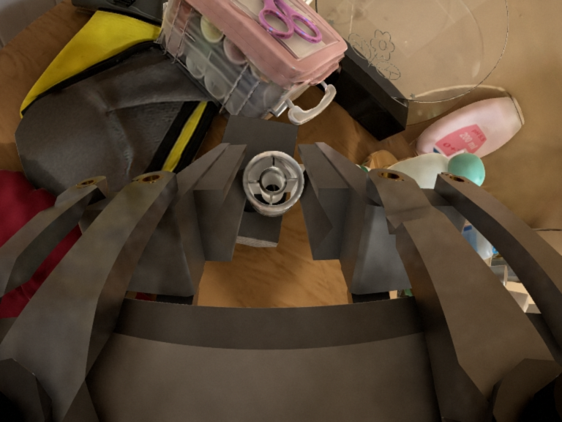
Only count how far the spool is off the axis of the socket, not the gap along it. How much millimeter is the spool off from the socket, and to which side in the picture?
10.9 mm to the right

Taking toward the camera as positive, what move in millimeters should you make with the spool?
-4.3 mm

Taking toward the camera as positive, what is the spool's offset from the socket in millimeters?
4.3 mm

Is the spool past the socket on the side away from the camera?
No

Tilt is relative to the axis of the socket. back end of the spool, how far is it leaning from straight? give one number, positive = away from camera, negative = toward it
-8°
